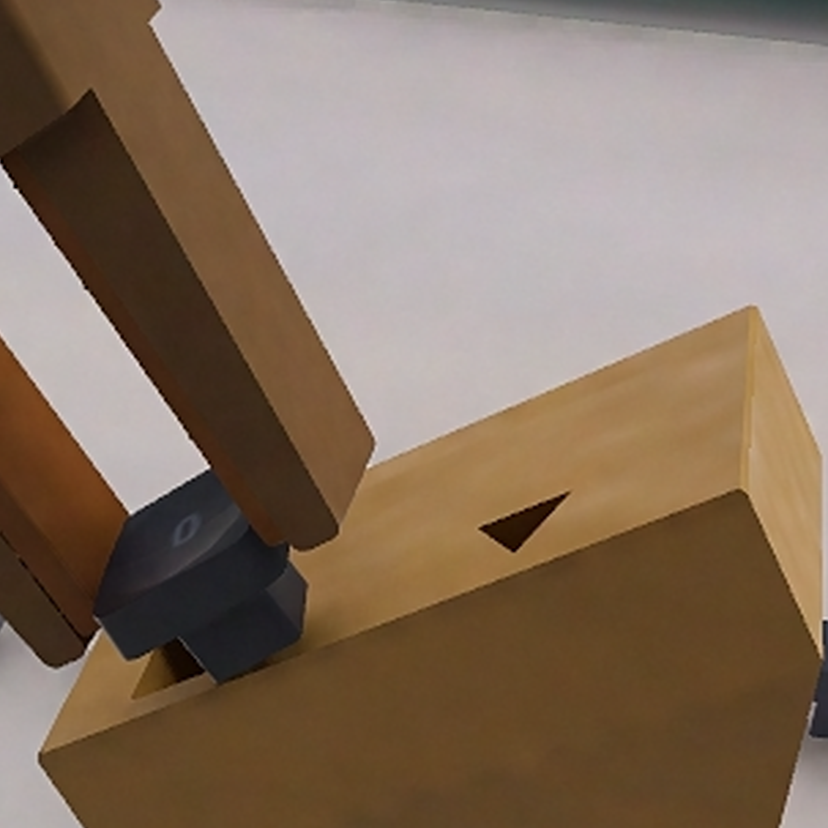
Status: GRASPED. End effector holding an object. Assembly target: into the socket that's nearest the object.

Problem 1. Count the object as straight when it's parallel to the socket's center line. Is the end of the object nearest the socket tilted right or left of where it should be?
right

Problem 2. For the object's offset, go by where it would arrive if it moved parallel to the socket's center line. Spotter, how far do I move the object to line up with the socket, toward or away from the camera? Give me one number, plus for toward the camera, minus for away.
-8 mm

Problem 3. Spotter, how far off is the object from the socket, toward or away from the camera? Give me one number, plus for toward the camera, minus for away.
+8 mm

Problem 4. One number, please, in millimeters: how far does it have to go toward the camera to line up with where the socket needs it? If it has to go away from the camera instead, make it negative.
-8 mm

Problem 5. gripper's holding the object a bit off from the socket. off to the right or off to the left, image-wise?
to the right

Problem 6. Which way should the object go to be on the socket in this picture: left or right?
left

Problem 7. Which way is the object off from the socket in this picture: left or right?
right

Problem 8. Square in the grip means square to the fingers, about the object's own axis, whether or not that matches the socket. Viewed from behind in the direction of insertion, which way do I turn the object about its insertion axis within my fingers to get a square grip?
Clockwise

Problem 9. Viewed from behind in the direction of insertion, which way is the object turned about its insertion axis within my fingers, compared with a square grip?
Anticlockwise

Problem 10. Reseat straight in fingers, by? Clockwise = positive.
+7°

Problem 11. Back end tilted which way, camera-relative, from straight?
Toward the camera.

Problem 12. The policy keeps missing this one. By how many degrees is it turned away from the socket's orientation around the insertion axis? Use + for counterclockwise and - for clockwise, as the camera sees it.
5°

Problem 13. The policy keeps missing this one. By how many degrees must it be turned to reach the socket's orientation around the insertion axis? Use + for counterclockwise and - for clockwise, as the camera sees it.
-5°
